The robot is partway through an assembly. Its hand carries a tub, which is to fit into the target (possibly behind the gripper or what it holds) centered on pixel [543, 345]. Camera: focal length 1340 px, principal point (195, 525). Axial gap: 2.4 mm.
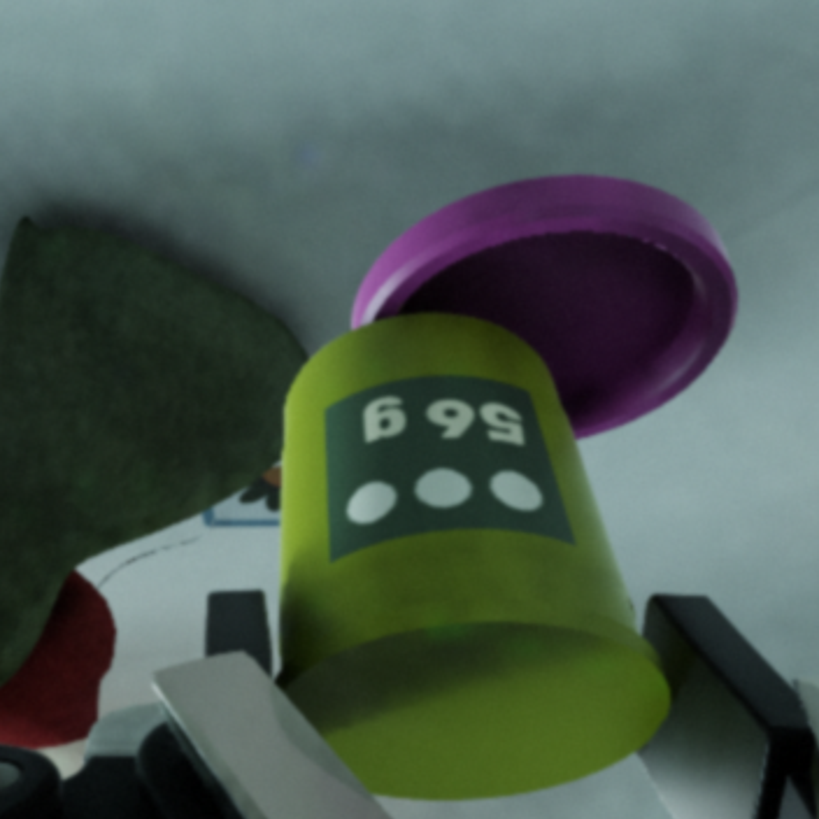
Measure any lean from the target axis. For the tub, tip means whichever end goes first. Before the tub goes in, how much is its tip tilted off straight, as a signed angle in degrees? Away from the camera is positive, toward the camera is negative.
+3°
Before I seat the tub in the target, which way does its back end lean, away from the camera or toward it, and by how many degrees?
Toward the camera, by 3 degrees.
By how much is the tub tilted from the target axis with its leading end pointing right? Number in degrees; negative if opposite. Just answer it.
0
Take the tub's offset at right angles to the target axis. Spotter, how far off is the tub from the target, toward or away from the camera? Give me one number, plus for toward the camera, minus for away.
-5 mm
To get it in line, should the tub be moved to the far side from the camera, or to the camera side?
To the camera side, 5 mm.
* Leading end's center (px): (416, 402)
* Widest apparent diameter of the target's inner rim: 327 px
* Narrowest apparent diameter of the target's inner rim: 194 px
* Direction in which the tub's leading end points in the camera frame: [0.01, -0.82, 0.57]
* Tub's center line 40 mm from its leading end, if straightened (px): (443, 662)
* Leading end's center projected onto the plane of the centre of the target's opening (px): (415, 388)
